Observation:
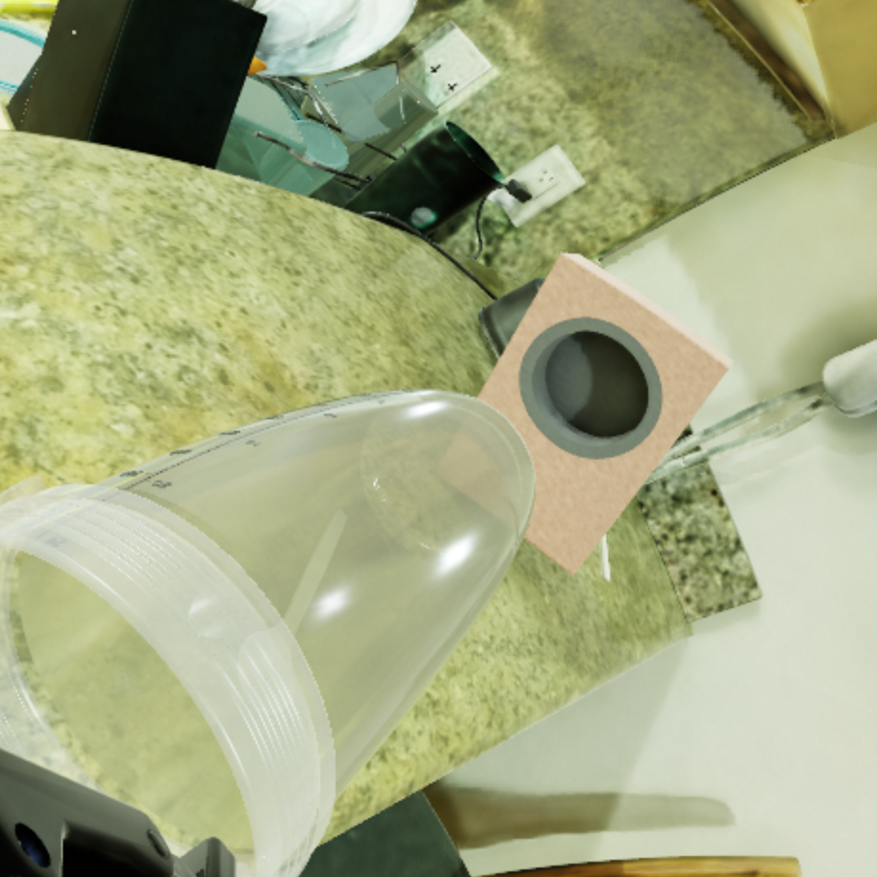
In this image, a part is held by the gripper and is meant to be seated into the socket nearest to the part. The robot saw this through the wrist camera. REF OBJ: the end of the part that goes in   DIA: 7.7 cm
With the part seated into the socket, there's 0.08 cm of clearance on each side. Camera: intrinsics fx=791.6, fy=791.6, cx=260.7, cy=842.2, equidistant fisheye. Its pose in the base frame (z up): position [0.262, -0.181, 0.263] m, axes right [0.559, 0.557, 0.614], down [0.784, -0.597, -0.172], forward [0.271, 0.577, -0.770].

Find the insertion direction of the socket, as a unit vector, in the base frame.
[0.00, 1.00, 0.00]
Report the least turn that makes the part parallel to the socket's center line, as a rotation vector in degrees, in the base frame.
[-3, 0, -1]
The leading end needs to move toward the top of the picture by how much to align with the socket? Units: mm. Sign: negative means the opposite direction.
-5.7
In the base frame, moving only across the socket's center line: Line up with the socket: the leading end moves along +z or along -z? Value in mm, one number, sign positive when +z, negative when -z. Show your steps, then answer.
Move right ≈ -8.5 mm, along [0.67, 0.00, 0.74]
Move toward the bottom of the picture ≈ 5.7 mm, along [0.74, 0.00, -0.67]
z: -8.5 × 0.74 + 5.7 × -0.67 = -10.1 mm
=> -10.1
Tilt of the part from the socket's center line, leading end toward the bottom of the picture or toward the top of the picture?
up
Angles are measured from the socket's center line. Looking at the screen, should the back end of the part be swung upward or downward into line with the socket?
upward
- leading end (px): [453, 475]
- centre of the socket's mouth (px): [589, 388]
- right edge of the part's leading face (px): [535, 499]
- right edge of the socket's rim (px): [647, 405]
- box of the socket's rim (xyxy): [532, 331, 648, 446]
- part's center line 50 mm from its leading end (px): [390, 517]
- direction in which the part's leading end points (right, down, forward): [0.58, -0.61, 0.54]
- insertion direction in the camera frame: [0.56, -0.60, 0.58]
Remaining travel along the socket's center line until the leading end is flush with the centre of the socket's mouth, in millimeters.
Hard to tell from this far: probably 259 to 316 mm. A closer look would settle it.
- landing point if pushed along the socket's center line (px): [603, 384]
